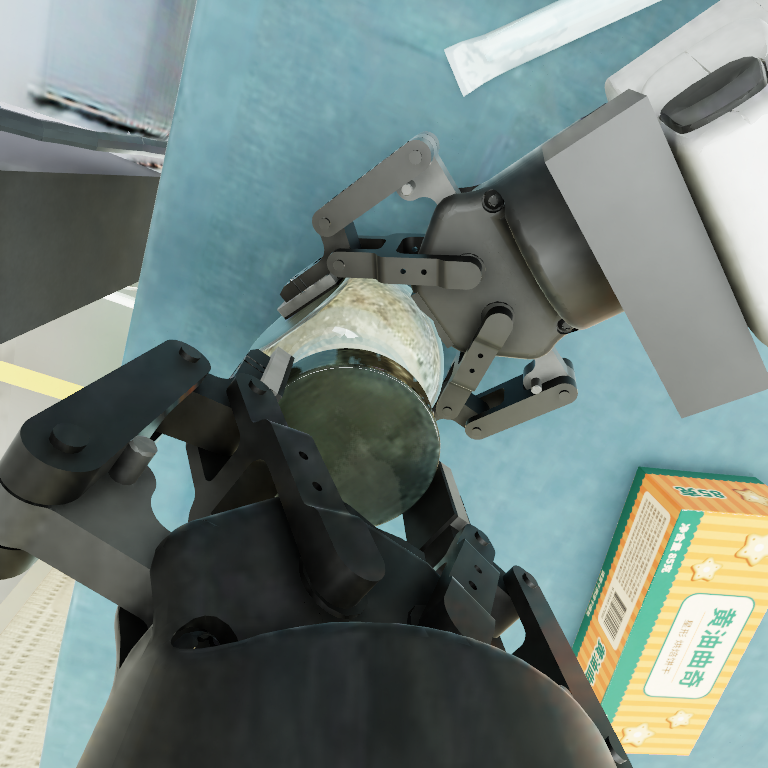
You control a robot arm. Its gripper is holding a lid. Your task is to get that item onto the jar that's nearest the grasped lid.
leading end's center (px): (346, 431)
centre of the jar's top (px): (346, 412)
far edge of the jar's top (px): (345, 475)
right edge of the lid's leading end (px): (433, 432)
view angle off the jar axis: 24.8°
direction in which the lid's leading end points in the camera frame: [-0.06, -0.37, 0.93]
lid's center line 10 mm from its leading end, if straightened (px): (346, 443)
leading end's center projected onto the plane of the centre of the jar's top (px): (347, 406)
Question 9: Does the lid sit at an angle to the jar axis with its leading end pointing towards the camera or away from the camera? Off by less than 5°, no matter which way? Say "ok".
ok
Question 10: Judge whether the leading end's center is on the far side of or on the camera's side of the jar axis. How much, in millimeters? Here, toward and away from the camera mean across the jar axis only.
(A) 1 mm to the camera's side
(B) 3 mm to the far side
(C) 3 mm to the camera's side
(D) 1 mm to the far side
C
